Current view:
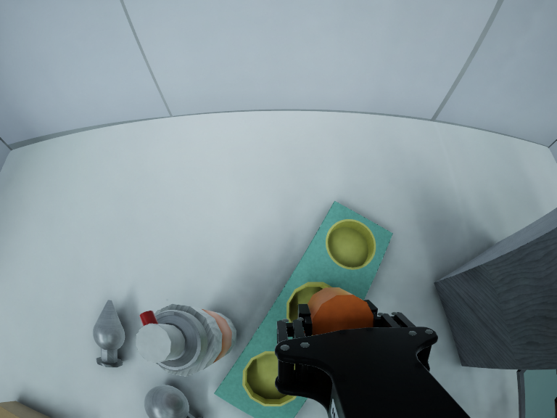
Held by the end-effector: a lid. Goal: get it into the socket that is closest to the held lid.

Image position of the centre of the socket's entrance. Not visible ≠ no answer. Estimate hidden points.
[315, 310]

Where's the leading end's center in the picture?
[331, 312]

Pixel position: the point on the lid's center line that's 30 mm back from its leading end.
[340, 321]

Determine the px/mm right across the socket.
1.2

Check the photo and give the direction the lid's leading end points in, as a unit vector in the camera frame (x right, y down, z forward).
[-0.01, 0.17, 0.99]

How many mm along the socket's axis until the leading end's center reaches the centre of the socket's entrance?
Hard to tell when looking along the axis: roughly 0 to 23 mm. A look from the side would settle it.

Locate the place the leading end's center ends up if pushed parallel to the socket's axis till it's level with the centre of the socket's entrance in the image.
[328, 313]

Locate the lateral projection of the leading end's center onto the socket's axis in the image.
[318, 309]

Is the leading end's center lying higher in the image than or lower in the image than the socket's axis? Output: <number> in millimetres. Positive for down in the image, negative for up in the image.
+3.1

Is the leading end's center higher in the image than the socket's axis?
No

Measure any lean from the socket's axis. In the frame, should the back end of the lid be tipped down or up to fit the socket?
up

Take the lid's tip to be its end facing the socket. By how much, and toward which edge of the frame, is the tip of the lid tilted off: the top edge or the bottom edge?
15.5° toward the top edge

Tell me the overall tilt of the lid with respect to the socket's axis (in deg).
15.5°
